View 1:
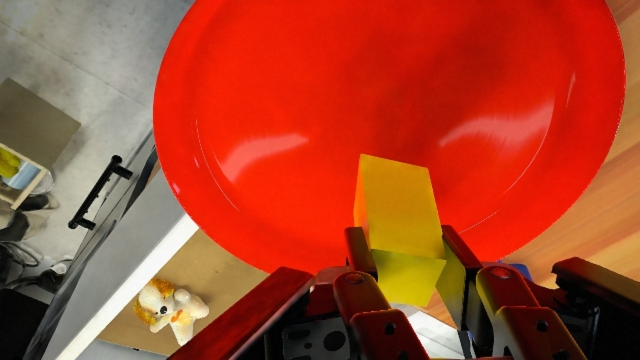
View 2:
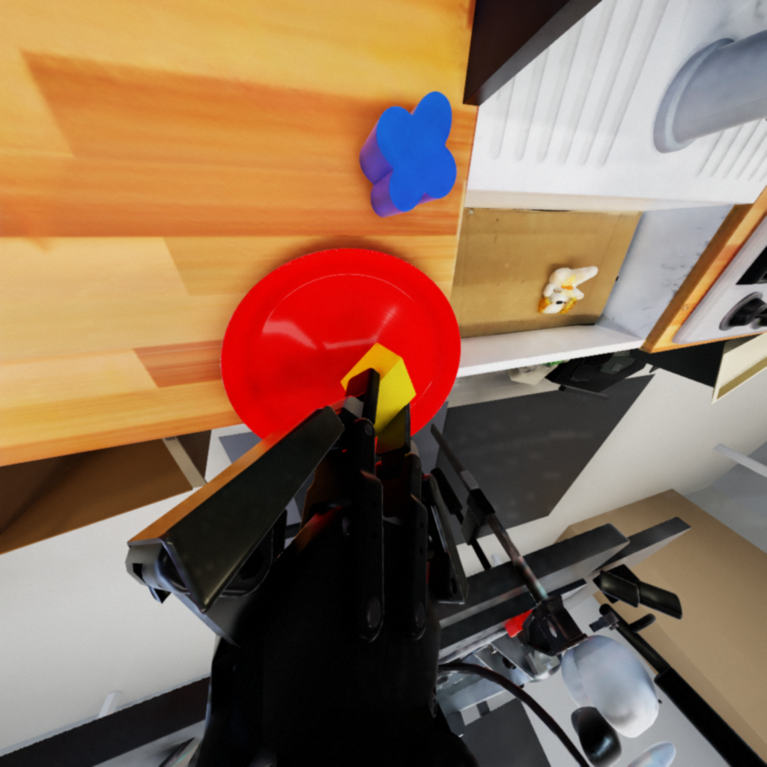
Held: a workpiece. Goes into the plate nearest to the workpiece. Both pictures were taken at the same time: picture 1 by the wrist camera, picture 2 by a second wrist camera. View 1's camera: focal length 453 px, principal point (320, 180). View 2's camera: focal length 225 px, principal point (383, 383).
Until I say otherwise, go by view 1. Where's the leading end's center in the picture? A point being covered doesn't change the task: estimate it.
(388, 191)

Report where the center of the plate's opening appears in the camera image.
(382, 160)

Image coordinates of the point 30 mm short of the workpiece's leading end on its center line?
(398, 256)

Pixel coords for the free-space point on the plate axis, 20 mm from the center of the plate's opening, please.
(388, 193)

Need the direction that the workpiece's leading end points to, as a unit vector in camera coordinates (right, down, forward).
[-0.03, -0.79, 0.62]

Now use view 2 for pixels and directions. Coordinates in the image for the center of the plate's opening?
(357, 381)

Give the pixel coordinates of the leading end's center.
(366, 377)

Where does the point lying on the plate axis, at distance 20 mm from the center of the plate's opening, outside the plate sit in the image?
(362, 396)

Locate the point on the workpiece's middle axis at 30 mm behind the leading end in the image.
(381, 393)

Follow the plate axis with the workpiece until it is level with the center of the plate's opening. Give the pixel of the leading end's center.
(364, 372)

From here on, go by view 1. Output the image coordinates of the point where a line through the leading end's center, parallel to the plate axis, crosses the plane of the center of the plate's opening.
(386, 178)

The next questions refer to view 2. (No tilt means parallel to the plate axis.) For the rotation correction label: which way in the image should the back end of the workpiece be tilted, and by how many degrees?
Left, 9°

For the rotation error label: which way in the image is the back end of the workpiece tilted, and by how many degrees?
Right, 9°

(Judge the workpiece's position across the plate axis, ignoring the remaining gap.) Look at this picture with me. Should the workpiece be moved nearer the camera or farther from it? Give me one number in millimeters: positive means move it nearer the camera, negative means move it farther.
-6 mm

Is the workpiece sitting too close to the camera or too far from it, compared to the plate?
Too close

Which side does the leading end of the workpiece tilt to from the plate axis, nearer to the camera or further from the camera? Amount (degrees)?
further, 6°
